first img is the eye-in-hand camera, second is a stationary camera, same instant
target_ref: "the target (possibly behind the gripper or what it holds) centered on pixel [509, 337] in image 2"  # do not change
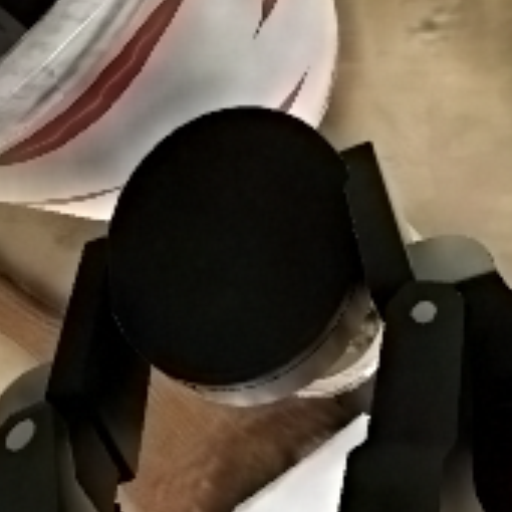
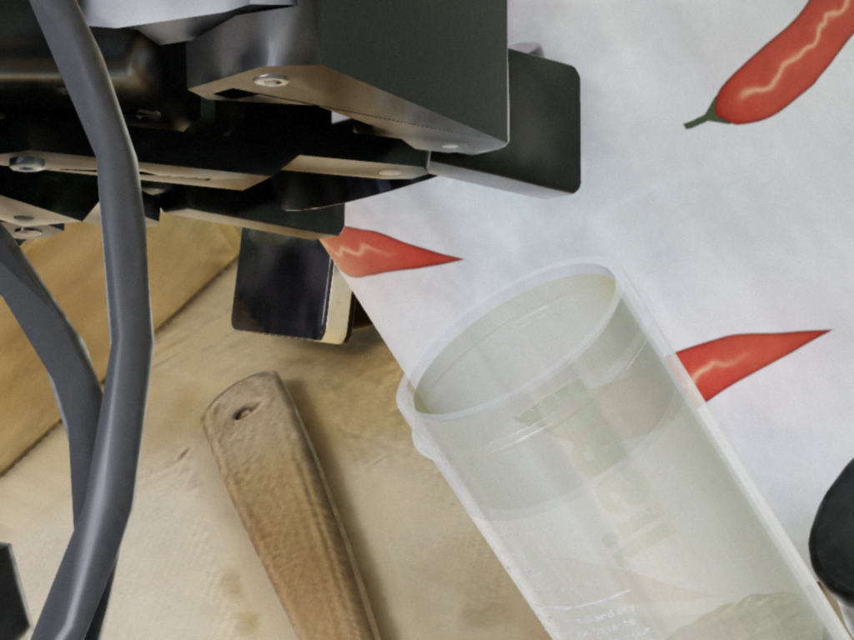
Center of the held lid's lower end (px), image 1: [248, 253]
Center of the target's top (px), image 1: [296, 278]
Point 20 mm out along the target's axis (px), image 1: [272, 278]
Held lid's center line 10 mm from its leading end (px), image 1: [230, 234]
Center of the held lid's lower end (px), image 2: [422, 160]
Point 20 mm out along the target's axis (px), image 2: [451, 245]
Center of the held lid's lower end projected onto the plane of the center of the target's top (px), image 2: [525, 321]
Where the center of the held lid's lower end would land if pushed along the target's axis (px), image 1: [294, 258]
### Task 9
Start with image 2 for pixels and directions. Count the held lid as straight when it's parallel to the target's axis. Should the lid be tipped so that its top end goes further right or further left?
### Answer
left
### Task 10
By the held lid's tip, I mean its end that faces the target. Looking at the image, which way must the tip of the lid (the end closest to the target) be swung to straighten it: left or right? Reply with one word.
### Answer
right
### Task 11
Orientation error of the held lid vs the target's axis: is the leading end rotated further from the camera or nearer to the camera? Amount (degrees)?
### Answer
Nearer, 10°
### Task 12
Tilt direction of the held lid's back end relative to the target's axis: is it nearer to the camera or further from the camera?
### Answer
Further
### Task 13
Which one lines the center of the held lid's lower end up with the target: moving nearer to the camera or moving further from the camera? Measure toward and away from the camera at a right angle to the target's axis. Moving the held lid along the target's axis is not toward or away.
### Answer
Nearer
